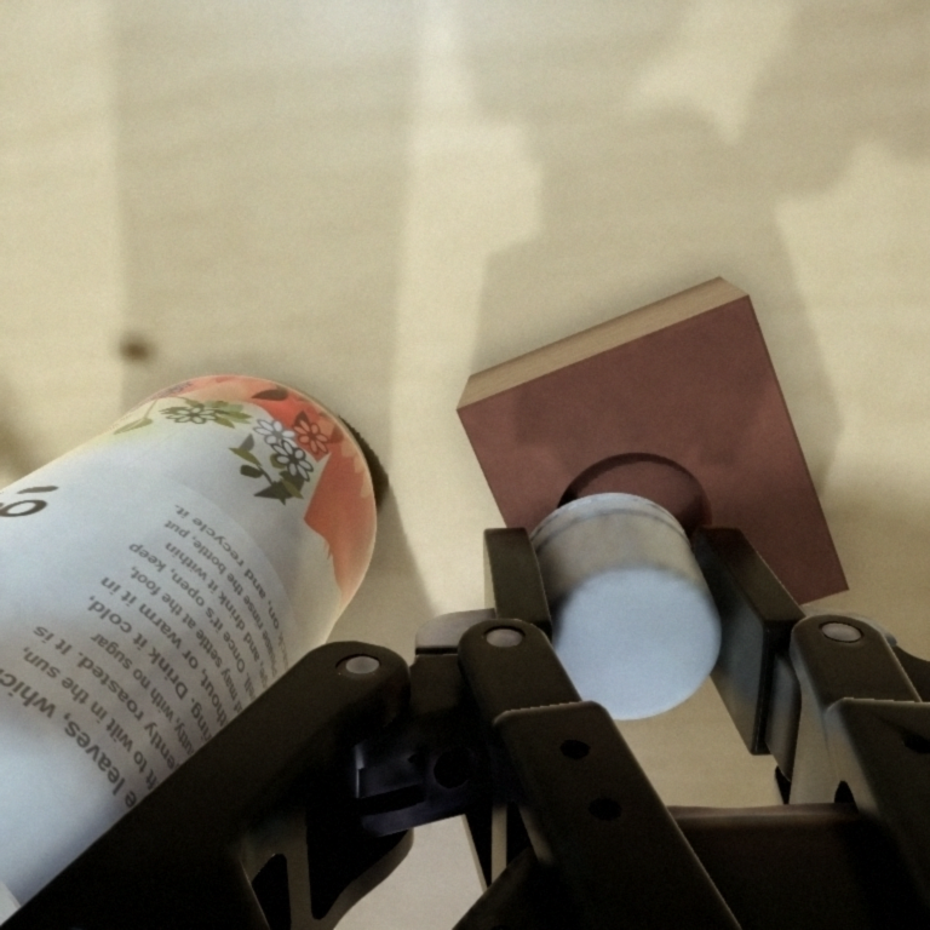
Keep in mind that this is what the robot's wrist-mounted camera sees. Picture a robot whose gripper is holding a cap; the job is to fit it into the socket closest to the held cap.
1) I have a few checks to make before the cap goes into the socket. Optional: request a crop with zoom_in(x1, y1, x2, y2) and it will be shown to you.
zoom_in(330, 350, 770, 790)
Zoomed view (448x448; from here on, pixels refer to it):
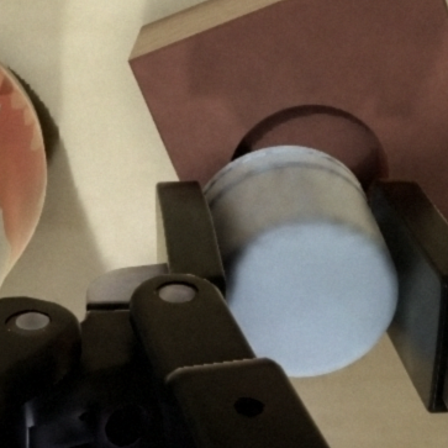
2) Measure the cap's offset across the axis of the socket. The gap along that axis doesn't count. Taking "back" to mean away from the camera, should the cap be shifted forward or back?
back
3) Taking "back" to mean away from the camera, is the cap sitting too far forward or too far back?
too far forward
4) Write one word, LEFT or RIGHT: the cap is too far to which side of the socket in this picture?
LEFT
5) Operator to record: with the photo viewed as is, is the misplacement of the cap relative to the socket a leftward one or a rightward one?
Leftward
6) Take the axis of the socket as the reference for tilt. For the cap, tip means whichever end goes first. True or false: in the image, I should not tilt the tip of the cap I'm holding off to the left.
True
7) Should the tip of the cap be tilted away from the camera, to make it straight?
Yes
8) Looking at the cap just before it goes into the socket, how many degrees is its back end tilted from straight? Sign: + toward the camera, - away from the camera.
-7°
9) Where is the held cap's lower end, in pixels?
(278, 224)
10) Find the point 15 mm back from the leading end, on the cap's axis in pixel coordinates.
(293, 269)
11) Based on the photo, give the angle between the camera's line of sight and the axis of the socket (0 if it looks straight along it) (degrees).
21
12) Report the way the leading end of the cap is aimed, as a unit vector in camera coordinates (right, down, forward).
[-0.03, -0.39, 0.92]
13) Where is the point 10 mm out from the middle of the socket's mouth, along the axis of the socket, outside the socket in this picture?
(311, 198)
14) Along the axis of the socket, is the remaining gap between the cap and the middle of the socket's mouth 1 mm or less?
No
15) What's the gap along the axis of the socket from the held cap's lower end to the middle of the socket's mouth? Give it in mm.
27 mm
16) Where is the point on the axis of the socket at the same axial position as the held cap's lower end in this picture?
(319, 234)
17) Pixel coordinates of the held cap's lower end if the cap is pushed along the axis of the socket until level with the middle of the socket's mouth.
(271, 171)
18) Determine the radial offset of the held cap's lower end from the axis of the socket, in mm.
8
